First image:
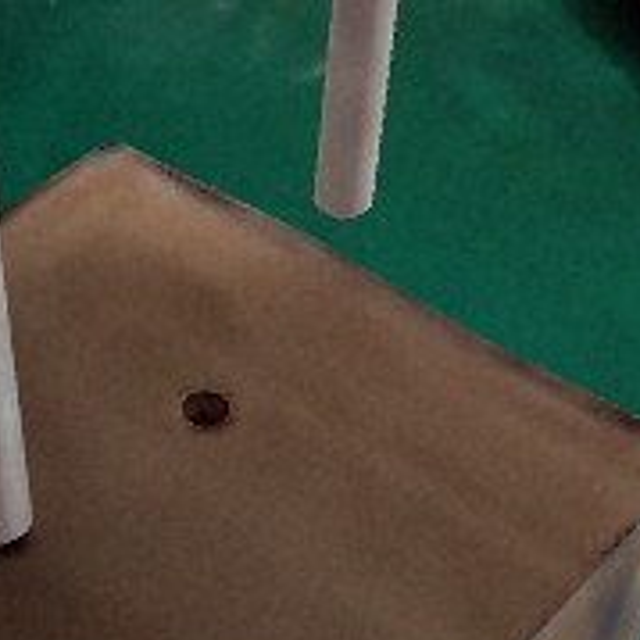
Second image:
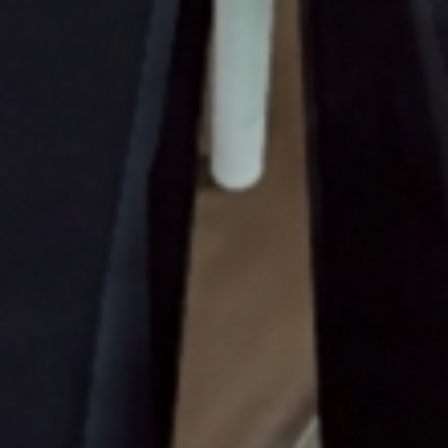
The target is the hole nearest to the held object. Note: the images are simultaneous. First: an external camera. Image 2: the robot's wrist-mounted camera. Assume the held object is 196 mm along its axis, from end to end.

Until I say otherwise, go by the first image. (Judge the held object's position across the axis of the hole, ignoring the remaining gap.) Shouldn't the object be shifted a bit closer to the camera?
Yes

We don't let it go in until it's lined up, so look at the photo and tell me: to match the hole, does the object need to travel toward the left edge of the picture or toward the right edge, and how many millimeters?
Toward the left edge, 10.0 mm

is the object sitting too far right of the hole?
yes
